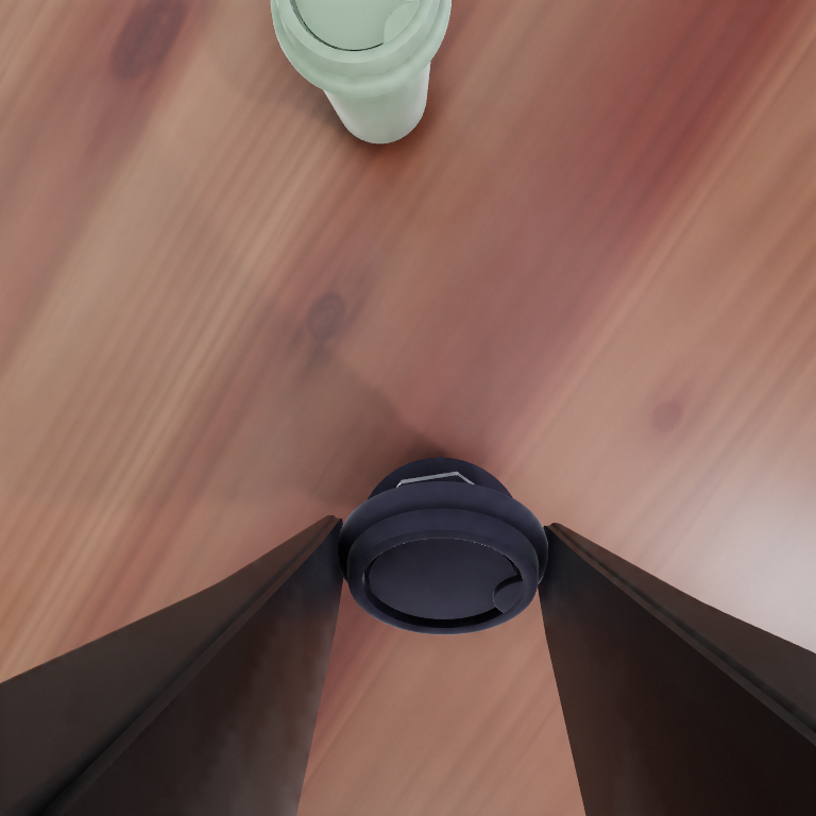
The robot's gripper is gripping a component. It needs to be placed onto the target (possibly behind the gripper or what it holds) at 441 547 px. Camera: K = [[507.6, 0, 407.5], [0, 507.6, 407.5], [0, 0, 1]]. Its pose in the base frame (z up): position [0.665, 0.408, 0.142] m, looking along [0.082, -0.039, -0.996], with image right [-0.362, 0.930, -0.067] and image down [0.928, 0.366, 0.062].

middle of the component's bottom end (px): (441, 551)
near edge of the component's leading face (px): (443, 480)
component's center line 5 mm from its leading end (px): (441, 577)
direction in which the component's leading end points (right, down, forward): [0.04, -0.63, 0.78]
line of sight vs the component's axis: 54.7°
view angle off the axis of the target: 18.9°
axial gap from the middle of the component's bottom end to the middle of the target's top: 15 mm
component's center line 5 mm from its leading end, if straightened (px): (441, 562)
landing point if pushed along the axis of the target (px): (441, 526)
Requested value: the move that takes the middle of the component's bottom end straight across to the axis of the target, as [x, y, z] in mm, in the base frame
[4.1, 1.5, 0.0]
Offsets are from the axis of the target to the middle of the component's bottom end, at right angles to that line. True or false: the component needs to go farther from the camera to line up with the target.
True
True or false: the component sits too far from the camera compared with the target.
False
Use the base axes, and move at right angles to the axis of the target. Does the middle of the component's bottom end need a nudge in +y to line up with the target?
yes
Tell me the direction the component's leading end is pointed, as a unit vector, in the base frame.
[-0.53, -0.23, -0.81]
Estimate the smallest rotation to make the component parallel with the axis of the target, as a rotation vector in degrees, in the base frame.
[14, -33, 0]
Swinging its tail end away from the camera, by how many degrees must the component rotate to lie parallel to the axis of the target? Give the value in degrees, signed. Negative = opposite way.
-35.4
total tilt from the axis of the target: 35.4°
